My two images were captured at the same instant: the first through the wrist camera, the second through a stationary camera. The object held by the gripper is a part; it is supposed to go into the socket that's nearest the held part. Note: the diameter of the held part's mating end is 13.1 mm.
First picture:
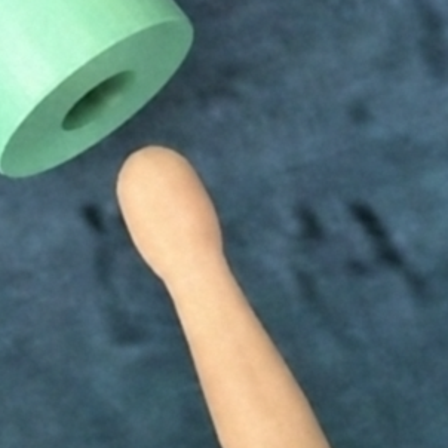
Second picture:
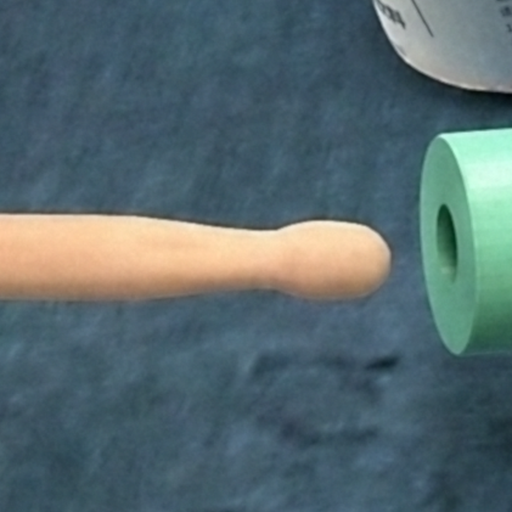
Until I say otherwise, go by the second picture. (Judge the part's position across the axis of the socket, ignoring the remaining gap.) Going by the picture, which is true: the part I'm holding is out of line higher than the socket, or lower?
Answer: lower

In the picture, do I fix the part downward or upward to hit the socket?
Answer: Fix it upward in the picture.

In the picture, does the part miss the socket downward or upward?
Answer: It misses downward in the picture.

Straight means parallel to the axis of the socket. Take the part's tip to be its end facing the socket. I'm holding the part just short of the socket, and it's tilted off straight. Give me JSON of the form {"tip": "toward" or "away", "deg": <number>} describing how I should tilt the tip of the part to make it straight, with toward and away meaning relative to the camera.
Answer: {"tip": "away", "deg": 15}

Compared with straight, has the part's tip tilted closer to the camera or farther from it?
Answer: Closer to the camera.

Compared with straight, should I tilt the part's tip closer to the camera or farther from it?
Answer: Farther from the camera.

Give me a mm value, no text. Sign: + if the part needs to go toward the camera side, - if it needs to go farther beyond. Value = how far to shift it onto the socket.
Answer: 2.0

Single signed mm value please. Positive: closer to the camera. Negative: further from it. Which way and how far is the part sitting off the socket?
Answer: -2.0

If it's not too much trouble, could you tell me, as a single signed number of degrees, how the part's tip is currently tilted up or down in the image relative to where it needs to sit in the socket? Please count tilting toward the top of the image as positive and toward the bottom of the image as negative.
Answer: -6°

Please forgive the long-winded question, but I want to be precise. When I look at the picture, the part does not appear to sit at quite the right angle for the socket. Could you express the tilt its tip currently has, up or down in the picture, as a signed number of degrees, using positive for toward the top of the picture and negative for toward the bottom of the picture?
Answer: -6°

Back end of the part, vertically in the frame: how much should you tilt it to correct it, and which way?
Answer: 6°, down
